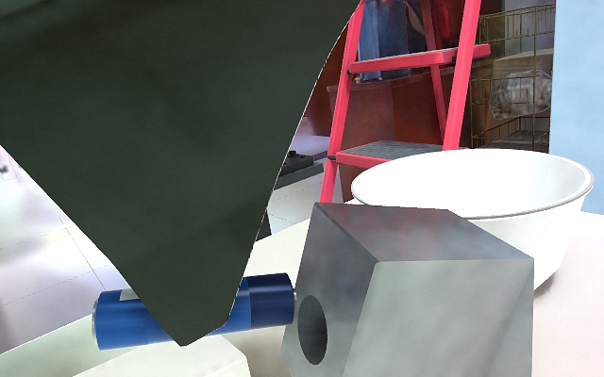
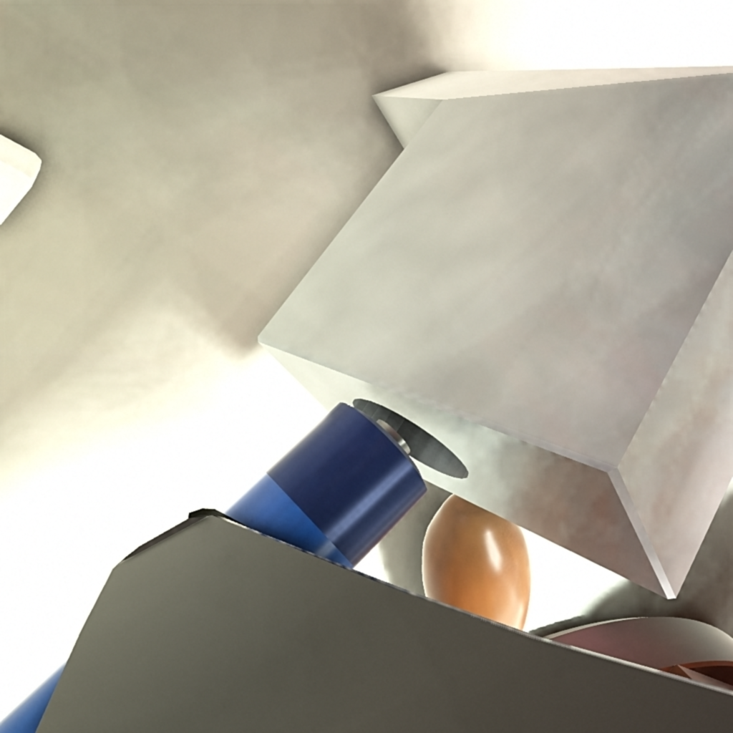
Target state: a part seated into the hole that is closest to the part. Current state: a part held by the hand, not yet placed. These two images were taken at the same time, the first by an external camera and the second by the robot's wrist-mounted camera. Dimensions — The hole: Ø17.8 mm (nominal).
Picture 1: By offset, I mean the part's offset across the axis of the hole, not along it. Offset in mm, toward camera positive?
-3.6 mm
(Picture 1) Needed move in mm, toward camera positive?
3.6 mm
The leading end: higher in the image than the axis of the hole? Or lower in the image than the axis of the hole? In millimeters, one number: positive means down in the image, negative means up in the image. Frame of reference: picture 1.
-8.6
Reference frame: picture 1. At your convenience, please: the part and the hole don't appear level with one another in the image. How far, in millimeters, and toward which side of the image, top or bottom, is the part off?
Toward the top, 8.6 mm
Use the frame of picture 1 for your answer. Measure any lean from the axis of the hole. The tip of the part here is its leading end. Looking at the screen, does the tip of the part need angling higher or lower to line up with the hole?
Lower
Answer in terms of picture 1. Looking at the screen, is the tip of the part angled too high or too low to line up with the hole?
Too high
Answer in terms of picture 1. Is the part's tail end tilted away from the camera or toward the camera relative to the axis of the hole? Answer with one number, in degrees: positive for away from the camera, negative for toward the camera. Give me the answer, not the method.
11.2
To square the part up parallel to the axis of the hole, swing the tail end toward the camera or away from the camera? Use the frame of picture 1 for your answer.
toward
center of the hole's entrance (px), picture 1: [311, 329]
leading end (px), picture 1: [294, 297]
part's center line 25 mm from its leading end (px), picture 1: [202, 308]
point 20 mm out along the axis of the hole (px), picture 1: [239, 336]
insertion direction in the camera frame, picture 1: [0.90, 0.06, 0.42]
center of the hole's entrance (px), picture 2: [408, 439]
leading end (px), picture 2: [393, 435]
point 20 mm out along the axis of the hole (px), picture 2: [320, 574]
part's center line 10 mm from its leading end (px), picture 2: [331, 497]
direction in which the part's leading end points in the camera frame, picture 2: [0.71, -0.66, 0.24]
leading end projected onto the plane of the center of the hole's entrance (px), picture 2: [406, 417]
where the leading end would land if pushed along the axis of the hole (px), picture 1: [303, 296]
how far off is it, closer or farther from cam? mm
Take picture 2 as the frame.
closer, 9.2 mm
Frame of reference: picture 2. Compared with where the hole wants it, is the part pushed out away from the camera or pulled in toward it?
Pulled in
